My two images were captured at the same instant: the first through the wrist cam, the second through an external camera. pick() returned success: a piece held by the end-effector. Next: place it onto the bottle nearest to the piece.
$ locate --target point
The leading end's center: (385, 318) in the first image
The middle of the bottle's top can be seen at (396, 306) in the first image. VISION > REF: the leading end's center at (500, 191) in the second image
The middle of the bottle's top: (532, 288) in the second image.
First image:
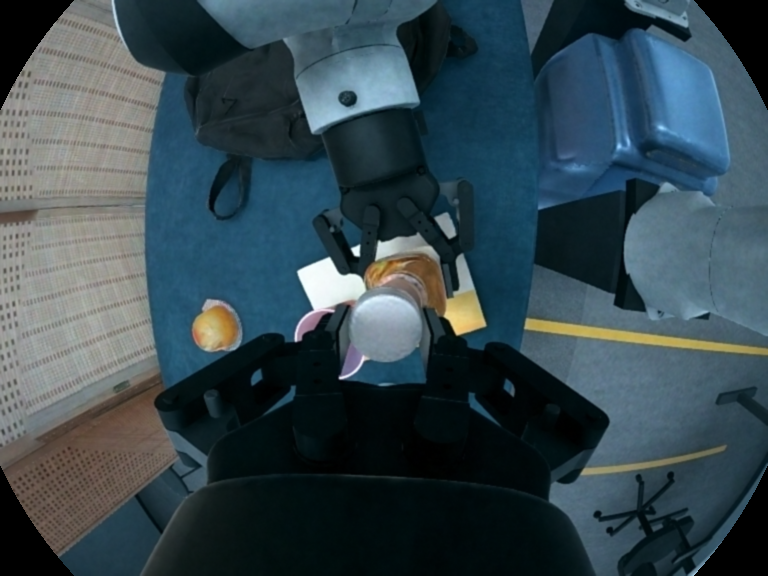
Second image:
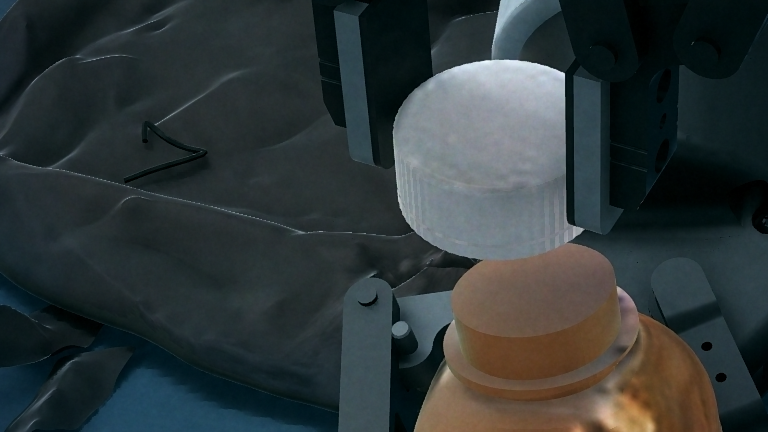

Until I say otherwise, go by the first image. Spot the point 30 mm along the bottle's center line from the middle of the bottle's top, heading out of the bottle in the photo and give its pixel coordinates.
(386, 319)
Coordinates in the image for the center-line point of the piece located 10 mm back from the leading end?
(385, 325)
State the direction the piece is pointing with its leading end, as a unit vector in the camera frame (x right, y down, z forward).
[0.02, -0.28, 0.96]
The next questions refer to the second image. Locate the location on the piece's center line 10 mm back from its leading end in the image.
(498, 150)
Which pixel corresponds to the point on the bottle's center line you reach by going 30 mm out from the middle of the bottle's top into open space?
(507, 156)
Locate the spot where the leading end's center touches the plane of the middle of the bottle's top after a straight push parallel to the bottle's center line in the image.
(520, 291)
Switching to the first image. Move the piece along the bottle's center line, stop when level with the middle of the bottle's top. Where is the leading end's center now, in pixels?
(393, 308)
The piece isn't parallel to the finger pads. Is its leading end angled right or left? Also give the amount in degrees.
0 degrees
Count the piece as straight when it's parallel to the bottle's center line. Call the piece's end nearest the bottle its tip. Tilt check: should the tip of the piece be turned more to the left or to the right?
right
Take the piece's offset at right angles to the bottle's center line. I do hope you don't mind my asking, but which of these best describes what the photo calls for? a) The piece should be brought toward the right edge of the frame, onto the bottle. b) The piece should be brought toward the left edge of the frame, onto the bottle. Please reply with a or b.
a
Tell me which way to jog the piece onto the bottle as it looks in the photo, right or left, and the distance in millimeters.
Right, 2 millimeters
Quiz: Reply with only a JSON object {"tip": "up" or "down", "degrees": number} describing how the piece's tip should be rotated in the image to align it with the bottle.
{"tip": "down", "degrees": 6}
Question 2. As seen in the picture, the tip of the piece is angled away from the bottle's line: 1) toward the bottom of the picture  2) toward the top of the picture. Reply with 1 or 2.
2
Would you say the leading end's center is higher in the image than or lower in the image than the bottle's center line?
Lower
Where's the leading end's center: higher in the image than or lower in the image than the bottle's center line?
Lower
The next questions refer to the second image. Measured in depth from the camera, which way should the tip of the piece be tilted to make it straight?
Toward the camera
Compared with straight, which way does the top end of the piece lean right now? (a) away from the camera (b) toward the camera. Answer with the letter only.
b
